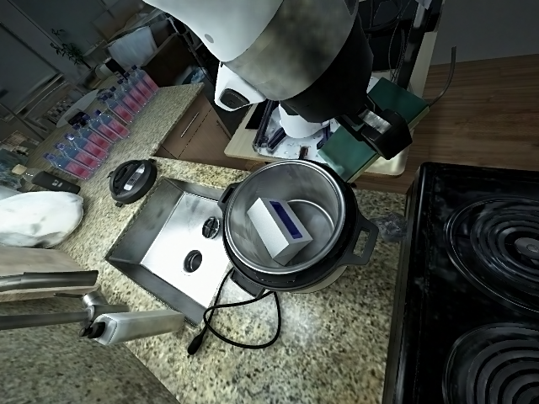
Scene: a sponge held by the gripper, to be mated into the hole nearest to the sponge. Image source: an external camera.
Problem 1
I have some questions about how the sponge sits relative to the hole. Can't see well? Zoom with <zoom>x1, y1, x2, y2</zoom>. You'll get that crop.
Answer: <zoom>190, 60, 440, 310</zoom>
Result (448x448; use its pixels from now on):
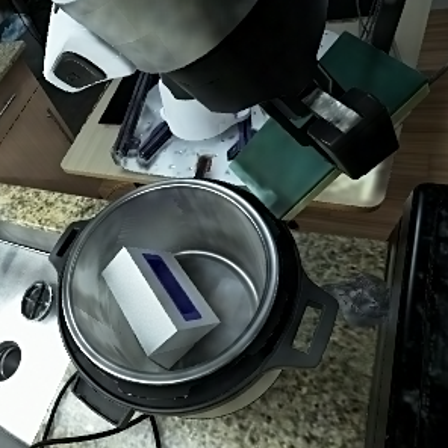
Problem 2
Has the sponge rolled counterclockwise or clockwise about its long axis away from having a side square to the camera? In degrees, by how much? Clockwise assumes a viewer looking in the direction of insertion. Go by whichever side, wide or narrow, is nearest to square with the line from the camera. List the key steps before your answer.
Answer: Across its leading end, its midline runs from (233, 168) to (283, 221)
Square to the camera, that would run from (228, 167) to (287, 220)
So it's rolled about 25° clockwise
Final answer: clockwise, 25°
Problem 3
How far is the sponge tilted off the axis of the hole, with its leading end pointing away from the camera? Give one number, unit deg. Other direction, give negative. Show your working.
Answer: If it were straight, the sponge would be seen about 85° from end-on
It's seen about 80° from end-on
Its tail end leans 85 - 80 = 5° towards the camera, so its leading end points away from the camera
Final answer: 5
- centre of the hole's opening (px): (171, 285)
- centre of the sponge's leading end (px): (257, 193)
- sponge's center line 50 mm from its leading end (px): (301, 148)
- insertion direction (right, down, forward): [-0.60, 0.67, 0.44]
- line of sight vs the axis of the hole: 64°
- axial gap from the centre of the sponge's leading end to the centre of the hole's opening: 126.6 mm
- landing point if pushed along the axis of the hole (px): (168, 281)
